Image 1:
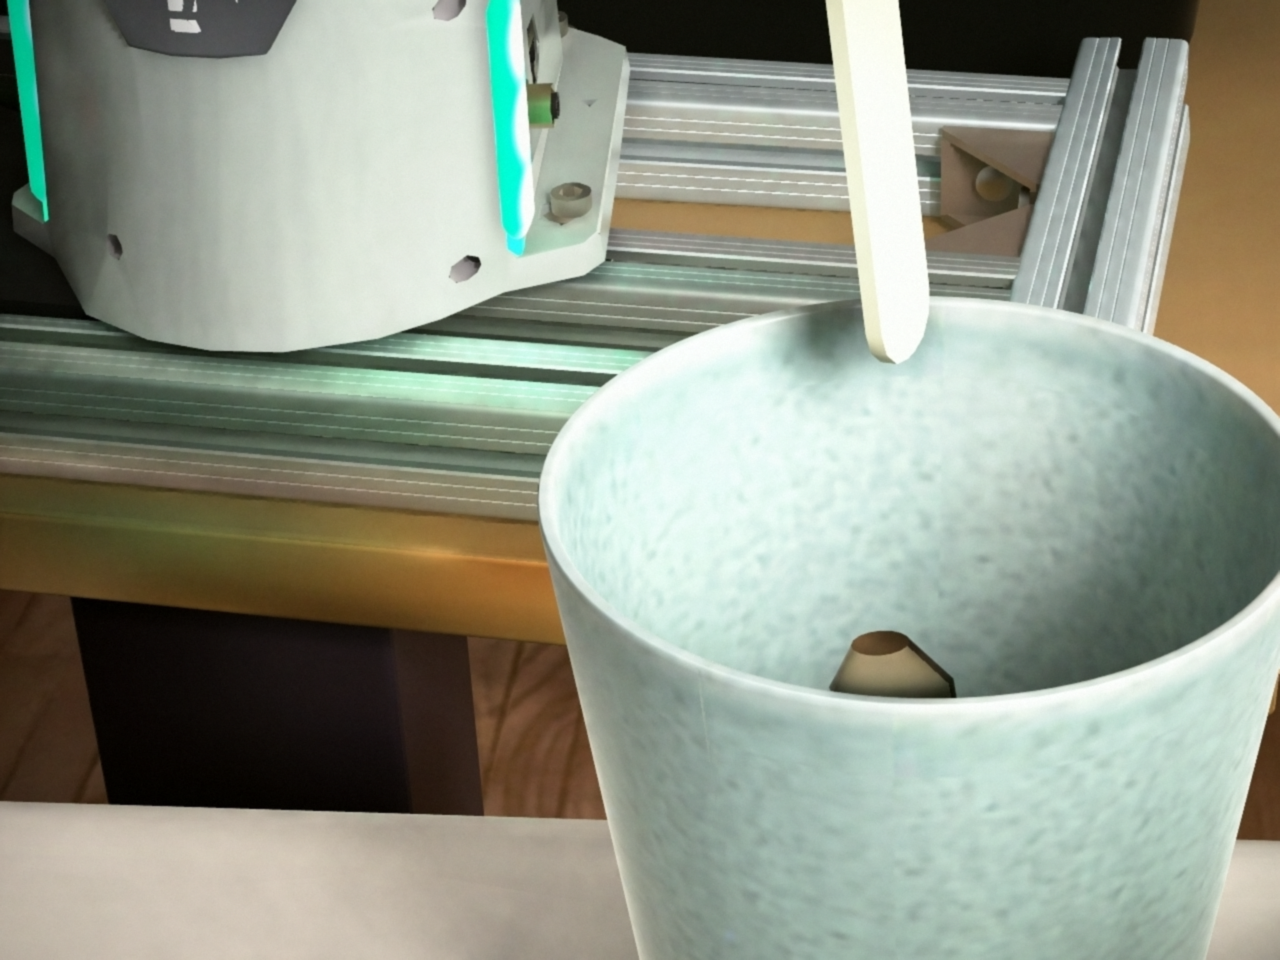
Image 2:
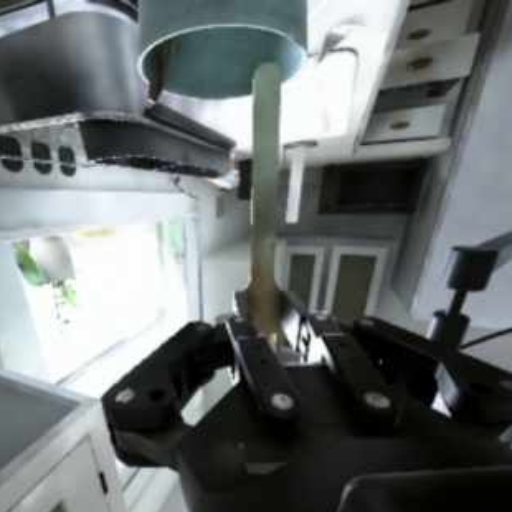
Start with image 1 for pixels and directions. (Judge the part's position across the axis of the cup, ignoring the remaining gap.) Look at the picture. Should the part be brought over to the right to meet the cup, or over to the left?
right
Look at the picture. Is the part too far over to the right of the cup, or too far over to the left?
left
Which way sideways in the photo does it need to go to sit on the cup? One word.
right
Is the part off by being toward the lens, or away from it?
Away from the lens, 26.1 mm.
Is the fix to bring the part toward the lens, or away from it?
Toward the lens, 26.1 mm.
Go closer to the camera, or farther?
Closer.
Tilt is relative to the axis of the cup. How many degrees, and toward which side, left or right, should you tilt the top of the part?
6 degrees, right
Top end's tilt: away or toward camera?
away
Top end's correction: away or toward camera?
toward
